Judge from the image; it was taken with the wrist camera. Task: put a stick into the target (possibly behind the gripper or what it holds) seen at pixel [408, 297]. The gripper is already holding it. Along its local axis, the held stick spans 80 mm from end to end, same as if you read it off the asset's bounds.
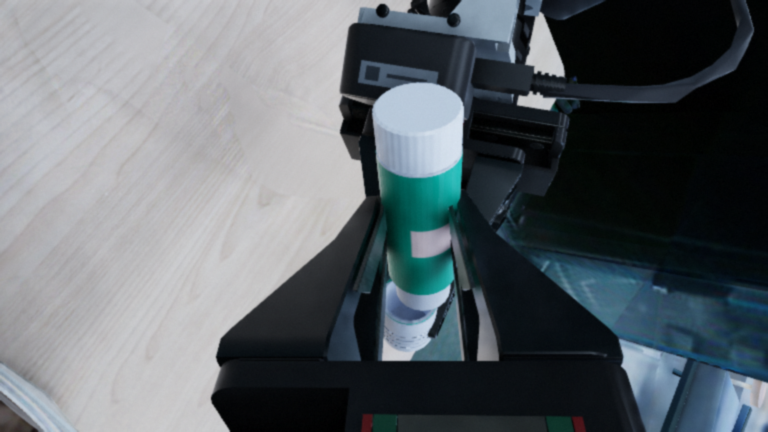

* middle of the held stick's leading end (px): (422, 287)
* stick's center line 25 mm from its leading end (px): (421, 244)
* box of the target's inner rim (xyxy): [383, 275, 434, 320]
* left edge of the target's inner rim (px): (383, 295)
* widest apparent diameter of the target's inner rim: 51 px
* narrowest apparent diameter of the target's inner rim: 45 px
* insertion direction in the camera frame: [0.01, 0.61, 0.79]
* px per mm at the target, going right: 2.4
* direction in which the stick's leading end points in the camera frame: [0.07, 0.69, 0.72]
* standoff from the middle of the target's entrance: 26 mm
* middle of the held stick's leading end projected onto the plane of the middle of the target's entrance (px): (419, 318)
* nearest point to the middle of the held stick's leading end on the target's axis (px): (411, 265)
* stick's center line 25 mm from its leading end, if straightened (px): (427, 250)
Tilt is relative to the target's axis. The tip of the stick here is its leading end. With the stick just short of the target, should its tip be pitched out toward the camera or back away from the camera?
Back away from the camera
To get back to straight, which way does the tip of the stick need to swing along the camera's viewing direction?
Away from the camera
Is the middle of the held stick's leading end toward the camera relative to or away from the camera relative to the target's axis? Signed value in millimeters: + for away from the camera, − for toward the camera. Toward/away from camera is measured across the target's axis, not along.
-9
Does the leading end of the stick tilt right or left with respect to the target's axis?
right
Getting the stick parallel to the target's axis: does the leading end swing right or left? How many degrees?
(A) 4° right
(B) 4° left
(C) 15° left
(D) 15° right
B
